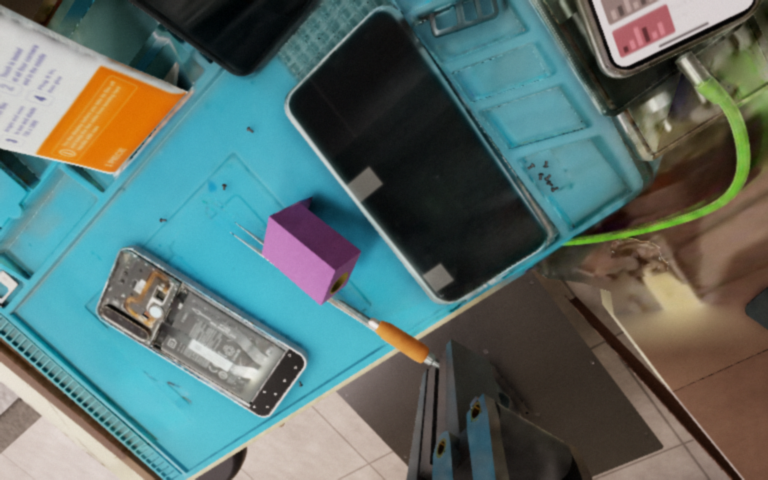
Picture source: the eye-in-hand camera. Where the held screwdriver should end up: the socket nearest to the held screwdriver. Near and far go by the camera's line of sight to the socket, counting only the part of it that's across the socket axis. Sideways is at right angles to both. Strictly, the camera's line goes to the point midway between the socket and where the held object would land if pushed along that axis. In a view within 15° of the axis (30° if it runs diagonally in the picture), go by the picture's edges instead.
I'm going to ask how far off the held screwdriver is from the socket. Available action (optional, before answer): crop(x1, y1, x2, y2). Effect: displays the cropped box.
crop(280, 240, 400, 360)
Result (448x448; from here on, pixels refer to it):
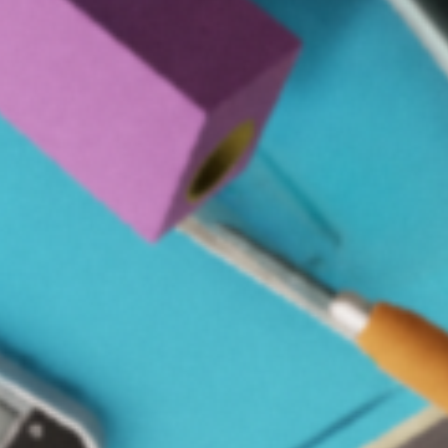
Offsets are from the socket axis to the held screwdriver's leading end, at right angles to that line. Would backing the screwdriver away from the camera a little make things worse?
No
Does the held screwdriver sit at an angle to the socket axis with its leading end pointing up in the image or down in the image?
down
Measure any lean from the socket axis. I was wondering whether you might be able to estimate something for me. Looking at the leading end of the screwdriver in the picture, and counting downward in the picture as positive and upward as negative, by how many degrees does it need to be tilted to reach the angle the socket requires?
-7°
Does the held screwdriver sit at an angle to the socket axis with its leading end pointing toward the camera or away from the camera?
toward
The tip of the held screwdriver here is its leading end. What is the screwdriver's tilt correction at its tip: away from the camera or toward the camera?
The tip needs 8° away from the camera.
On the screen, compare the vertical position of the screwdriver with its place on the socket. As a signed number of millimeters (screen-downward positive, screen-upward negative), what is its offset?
+7 mm
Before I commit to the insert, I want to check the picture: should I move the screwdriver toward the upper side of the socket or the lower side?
Move it toward the upper side in the picture.
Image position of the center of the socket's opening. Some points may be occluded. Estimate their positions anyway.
[220, 161]
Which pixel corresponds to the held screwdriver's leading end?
[214, 222]
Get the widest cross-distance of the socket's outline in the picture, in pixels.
89 px
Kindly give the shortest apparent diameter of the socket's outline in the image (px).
22 px
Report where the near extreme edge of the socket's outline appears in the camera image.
[212, 153]
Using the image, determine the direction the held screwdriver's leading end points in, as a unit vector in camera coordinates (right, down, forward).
[-0.85, -0.52, 0.07]
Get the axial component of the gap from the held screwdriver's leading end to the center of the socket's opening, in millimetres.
7 mm
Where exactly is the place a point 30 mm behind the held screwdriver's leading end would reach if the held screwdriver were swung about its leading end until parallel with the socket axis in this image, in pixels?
[381, 363]
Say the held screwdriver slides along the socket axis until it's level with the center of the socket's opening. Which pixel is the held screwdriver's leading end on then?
[178, 192]
